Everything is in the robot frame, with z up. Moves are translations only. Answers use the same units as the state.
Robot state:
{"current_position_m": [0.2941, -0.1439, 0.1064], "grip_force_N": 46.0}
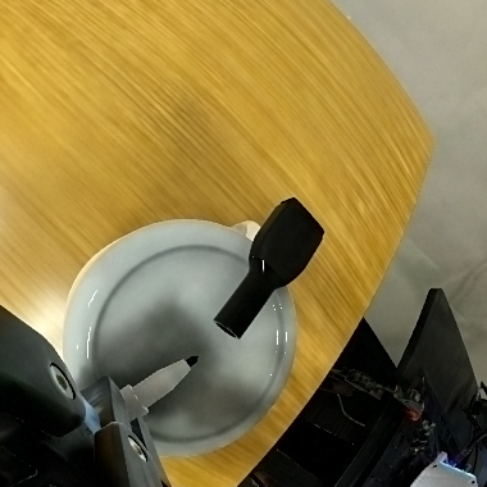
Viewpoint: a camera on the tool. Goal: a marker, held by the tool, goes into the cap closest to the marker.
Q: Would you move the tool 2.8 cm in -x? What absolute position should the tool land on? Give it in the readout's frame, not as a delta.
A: [0.2661, -0.1439, 0.1064]
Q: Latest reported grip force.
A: 46.0 N
